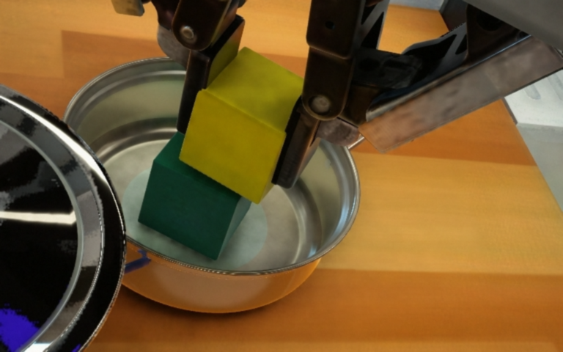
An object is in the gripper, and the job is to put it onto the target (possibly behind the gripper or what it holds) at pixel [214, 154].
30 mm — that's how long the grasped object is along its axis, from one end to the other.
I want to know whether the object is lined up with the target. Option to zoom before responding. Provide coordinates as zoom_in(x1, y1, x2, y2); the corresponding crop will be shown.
zoom_in(120, 0, 380, 260)
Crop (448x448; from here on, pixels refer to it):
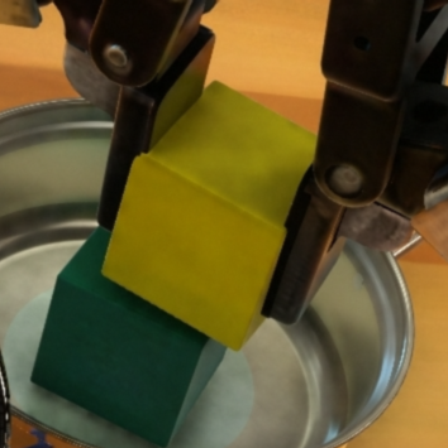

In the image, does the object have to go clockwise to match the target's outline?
No.

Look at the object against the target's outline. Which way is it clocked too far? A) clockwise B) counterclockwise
A
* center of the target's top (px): (162, 266)
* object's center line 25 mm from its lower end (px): (241, 171)

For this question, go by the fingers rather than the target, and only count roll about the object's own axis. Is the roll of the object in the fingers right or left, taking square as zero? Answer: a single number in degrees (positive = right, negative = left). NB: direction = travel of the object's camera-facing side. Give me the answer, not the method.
-3
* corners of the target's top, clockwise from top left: (124, 190), (262, 257), (203, 348), (55, 275)

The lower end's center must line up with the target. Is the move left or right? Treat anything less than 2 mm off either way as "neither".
left
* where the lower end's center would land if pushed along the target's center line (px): (200, 287)

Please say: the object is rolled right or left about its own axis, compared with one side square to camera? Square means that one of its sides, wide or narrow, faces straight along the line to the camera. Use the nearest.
left

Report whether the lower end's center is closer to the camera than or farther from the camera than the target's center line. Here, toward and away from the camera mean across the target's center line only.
closer

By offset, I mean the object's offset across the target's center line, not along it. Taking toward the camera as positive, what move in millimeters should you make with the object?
-2.1 mm
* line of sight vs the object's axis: 49 deg
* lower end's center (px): (205, 273)
